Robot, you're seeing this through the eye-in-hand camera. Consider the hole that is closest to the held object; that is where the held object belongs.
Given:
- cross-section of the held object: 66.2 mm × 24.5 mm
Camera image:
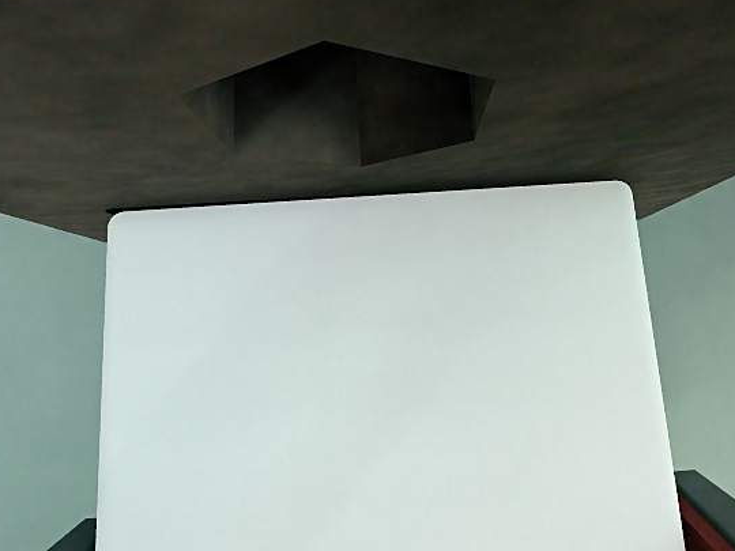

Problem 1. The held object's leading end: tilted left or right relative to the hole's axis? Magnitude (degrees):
left, 0.3 degrees
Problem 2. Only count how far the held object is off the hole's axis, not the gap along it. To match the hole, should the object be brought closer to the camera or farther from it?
Farther
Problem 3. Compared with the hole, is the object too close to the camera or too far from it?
Too close
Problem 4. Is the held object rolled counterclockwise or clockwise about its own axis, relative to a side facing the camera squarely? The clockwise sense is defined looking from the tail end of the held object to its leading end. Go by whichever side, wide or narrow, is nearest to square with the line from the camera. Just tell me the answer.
counterclockwise
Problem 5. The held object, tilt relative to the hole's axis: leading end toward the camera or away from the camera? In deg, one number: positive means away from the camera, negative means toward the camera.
0.5
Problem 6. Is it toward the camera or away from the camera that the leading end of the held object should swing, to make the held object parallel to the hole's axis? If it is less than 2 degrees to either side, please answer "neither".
neither
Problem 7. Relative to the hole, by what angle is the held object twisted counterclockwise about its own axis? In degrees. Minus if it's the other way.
0.0
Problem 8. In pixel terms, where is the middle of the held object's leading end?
[378, 213]
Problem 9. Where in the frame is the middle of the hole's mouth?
[374, 214]
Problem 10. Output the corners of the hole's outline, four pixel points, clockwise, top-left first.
[98, 209], [629, 178], [571, 218], [182, 241]
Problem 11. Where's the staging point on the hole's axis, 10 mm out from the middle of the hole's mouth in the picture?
[378, 280]
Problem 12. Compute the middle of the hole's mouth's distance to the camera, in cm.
8.4 cm
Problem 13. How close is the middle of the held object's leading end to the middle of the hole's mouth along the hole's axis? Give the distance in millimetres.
0.5 mm
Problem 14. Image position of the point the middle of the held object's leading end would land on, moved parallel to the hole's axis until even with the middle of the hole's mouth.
[378, 210]
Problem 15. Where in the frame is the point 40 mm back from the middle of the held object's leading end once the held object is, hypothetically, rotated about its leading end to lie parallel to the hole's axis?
[393, 507]
